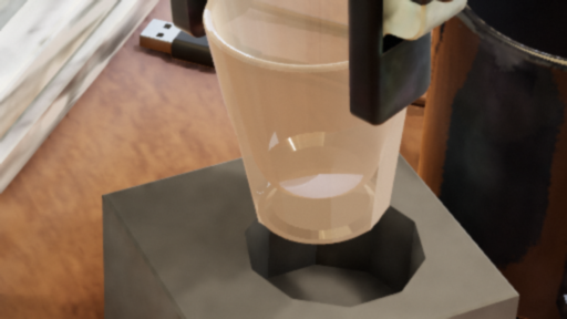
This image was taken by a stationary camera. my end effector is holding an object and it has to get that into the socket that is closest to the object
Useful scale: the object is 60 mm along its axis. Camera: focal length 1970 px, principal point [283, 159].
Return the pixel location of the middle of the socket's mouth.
[334, 245]
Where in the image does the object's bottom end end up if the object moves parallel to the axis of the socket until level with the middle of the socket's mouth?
[319, 230]
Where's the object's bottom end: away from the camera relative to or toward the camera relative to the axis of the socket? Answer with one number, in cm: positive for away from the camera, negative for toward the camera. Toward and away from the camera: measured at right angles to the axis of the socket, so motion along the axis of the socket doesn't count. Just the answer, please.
0.55
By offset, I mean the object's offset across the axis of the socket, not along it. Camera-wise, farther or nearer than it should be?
Farther
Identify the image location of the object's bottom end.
[320, 205]
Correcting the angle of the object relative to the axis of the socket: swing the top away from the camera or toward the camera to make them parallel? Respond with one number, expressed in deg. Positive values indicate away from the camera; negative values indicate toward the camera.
-3
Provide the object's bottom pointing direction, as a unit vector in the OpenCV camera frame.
[0.04, 0.81, 0.58]
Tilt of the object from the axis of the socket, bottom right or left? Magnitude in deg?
Right, 5°
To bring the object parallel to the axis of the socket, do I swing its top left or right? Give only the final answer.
Right
